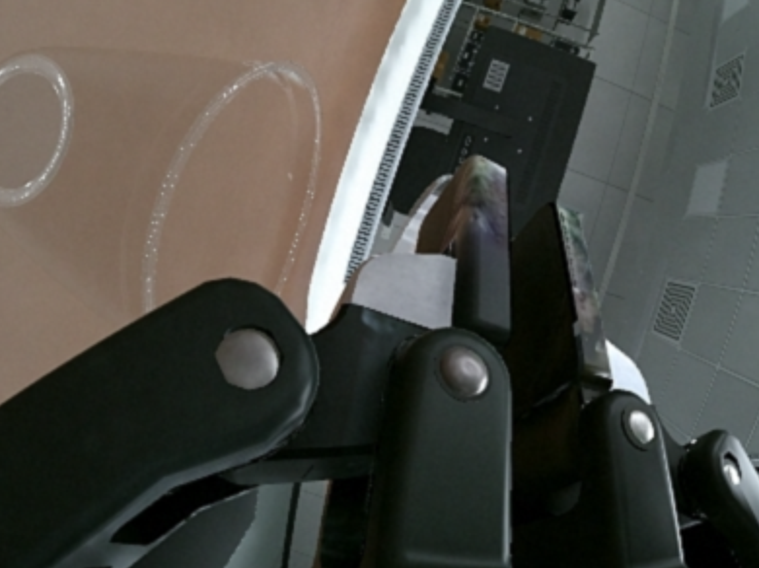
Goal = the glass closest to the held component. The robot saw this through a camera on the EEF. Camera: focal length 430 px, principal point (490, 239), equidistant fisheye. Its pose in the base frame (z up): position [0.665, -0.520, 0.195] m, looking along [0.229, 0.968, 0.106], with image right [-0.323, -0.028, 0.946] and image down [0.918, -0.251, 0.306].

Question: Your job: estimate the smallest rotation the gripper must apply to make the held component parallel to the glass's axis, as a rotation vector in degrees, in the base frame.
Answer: [12, -8, 0]

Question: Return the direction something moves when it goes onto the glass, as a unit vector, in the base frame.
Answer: [0.00, 0.00, -1.00]

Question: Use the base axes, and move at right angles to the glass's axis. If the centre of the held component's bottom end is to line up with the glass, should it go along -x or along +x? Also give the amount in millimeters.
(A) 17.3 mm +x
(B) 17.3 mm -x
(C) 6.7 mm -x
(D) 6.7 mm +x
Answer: B

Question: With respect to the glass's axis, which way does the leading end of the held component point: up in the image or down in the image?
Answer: Up

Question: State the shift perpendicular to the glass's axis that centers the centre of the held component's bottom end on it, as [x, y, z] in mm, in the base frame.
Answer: [-17.3, 10.2, 0.0]

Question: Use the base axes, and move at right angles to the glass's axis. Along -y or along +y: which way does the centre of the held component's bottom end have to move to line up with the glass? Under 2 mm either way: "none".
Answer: +y

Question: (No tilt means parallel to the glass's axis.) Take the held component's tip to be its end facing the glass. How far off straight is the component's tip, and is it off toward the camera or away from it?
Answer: 14°, toward the camera

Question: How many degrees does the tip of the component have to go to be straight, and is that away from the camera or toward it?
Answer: 14°, away from the camera

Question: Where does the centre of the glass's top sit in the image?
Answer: (256, 229)

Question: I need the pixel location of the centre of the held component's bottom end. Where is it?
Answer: (373, 345)

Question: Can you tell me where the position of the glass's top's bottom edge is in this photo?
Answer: (208, 386)

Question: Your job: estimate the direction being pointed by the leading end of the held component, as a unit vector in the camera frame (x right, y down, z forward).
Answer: [-0.86, -0.38, -0.33]

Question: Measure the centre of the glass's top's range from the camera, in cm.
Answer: 13.2 cm

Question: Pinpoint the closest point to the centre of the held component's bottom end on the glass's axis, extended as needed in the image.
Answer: (395, 277)

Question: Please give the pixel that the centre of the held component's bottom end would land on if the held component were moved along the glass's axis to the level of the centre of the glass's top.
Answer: (232, 293)

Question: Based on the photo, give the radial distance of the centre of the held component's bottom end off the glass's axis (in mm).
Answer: 20.1 mm
